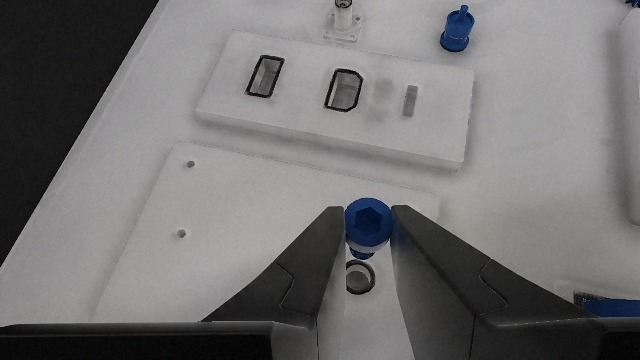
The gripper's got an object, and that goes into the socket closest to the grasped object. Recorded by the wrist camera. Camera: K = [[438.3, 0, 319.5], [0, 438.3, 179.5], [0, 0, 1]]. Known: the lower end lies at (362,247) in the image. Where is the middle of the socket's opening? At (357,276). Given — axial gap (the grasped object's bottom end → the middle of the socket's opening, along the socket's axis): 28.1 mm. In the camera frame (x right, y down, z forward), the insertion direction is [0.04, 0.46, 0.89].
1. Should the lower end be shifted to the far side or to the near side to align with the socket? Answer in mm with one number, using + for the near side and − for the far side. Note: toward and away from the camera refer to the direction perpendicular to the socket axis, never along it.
+2
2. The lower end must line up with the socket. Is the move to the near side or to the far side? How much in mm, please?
Near side, 2 mm
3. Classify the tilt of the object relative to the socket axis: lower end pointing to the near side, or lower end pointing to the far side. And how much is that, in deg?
Far side, 6 degrees
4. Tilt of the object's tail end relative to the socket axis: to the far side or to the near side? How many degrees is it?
Near side, 6 degrees
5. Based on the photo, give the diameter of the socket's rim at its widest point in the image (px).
26 px
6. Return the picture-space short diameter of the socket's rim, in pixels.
25 px
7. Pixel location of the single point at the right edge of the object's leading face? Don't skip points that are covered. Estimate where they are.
(376,249)
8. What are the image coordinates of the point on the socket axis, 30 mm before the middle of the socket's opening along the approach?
(361,250)
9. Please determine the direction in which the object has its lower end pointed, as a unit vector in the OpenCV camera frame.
[0.04, 0.37, 0.93]
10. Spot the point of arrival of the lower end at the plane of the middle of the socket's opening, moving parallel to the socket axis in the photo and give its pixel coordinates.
(358,272)
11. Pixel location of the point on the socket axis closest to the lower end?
(361,252)
